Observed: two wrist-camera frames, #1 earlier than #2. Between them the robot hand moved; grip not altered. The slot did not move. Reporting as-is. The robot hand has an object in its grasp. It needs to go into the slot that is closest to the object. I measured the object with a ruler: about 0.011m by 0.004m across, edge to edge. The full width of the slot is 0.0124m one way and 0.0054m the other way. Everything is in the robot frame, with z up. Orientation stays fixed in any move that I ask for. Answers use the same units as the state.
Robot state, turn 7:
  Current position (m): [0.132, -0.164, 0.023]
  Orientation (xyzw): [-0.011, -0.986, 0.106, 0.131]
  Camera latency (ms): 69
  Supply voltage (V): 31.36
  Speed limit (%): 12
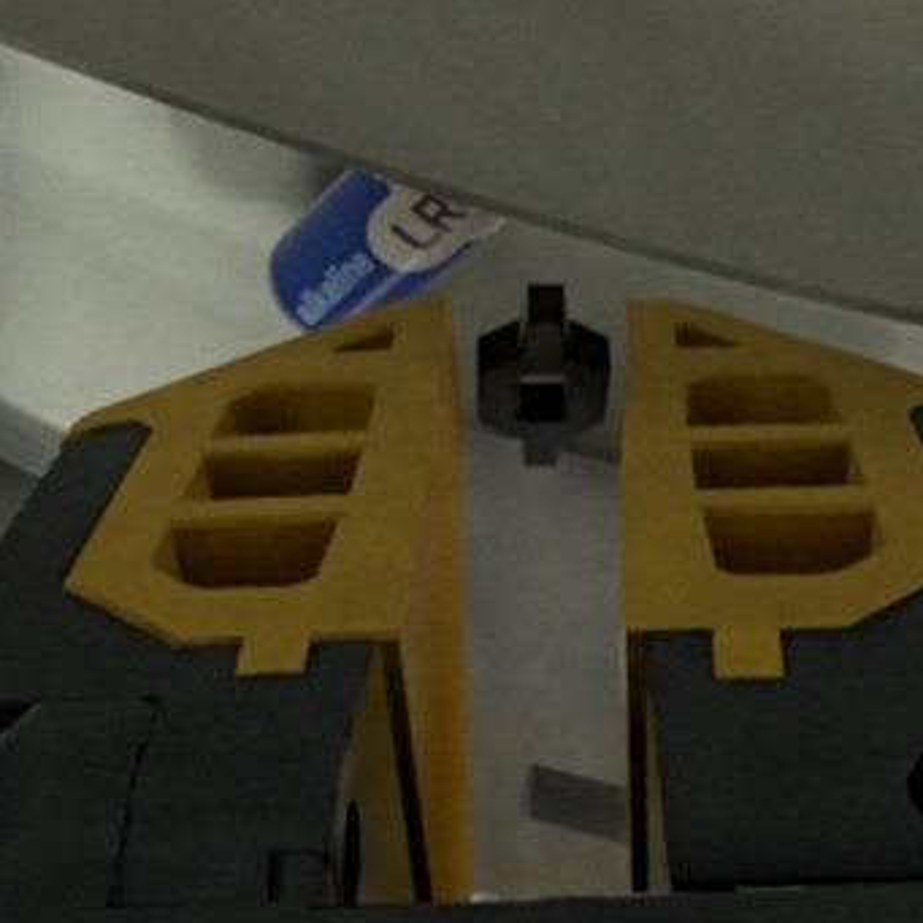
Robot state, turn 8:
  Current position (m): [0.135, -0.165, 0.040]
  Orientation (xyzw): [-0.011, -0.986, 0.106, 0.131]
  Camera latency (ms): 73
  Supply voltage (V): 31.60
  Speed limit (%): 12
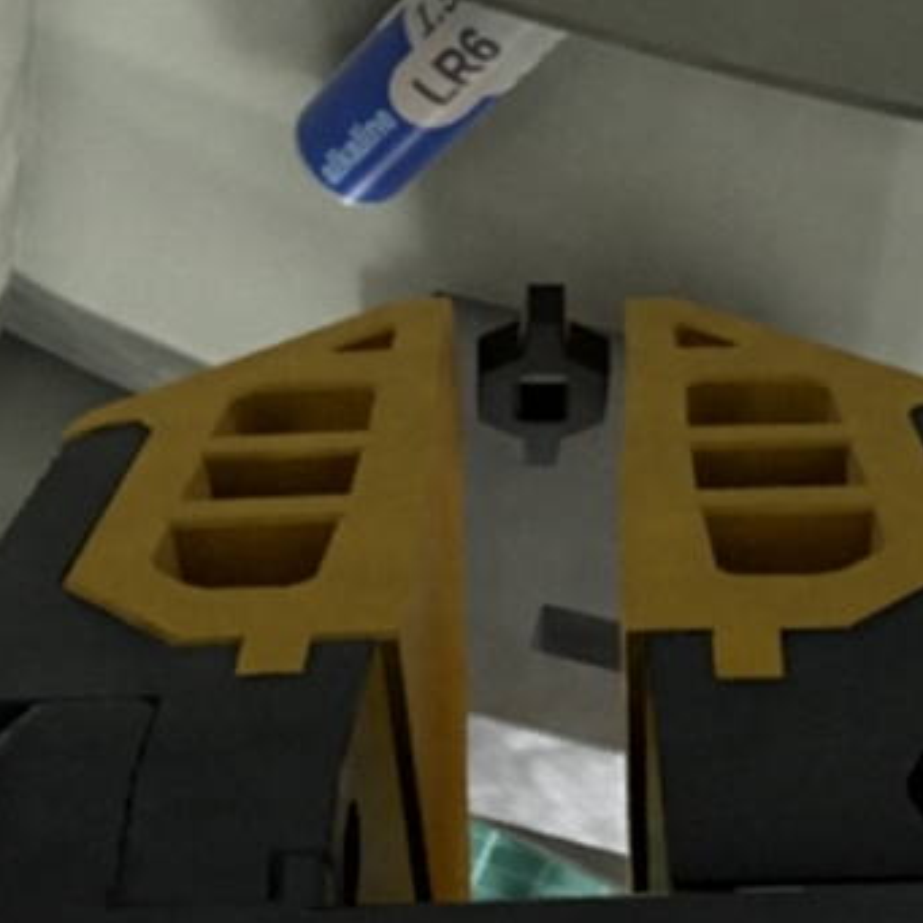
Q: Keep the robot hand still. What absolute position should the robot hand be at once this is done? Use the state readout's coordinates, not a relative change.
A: [0.135, -0.165, 0.040]
